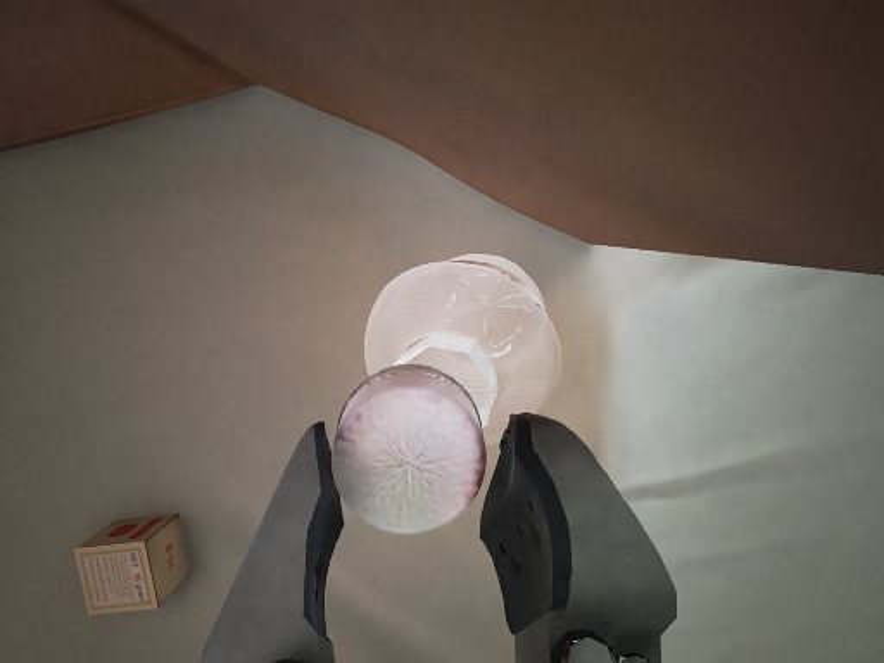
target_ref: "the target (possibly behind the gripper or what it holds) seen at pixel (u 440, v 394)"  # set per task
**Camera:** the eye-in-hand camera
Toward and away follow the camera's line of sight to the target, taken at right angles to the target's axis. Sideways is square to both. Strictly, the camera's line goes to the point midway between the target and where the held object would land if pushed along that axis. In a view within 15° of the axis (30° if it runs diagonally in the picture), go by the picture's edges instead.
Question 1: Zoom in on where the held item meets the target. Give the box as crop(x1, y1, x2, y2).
crop(290, 280, 530, 520)
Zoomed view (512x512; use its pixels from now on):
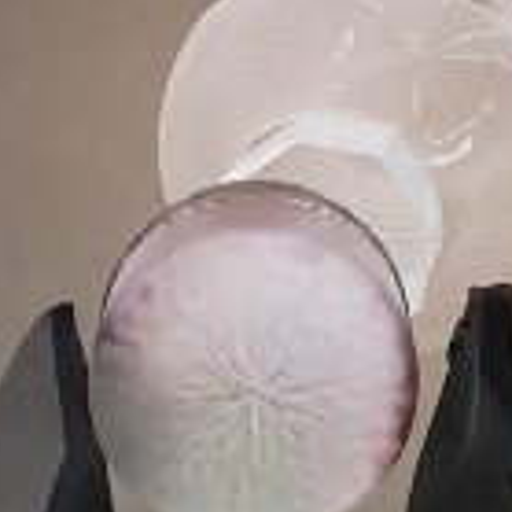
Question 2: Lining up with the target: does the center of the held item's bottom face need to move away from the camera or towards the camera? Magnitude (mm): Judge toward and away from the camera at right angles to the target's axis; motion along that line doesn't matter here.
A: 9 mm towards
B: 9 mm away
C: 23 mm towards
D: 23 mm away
A
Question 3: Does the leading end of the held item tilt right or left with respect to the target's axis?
left
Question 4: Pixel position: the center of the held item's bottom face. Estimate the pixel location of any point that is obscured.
[255, 332]
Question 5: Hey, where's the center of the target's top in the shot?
[320, 244]
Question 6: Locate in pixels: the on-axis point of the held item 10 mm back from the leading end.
[258, 358]
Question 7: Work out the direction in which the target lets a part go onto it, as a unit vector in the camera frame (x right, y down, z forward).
[0.09, -0.12, 0.99]
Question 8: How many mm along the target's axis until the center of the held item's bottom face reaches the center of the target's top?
Hard to tell when looking along the axis: roughly 0 to 18 mm. A look from the side would settle it.
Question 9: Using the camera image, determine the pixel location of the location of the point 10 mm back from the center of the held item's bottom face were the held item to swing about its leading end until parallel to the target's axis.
[241, 359]
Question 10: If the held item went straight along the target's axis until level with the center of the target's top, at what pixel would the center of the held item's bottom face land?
[269, 304]
